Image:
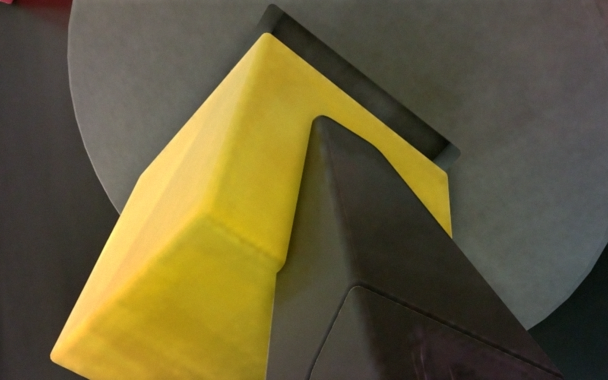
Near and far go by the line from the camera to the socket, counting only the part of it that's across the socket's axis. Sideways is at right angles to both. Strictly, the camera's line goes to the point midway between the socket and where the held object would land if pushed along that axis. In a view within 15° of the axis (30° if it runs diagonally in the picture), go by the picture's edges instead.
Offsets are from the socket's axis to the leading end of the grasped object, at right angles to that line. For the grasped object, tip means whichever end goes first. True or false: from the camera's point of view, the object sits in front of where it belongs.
True

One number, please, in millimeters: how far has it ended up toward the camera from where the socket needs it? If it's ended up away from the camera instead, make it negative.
+1.9 mm

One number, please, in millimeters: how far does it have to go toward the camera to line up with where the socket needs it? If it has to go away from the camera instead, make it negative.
-1.9 mm

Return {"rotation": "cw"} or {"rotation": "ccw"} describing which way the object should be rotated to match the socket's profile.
{"rotation": "ccw"}

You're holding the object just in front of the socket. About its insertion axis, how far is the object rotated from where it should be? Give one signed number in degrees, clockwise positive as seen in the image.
+9.1°

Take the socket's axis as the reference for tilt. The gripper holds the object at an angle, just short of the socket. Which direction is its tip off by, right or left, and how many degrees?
Left, 16.4 degrees
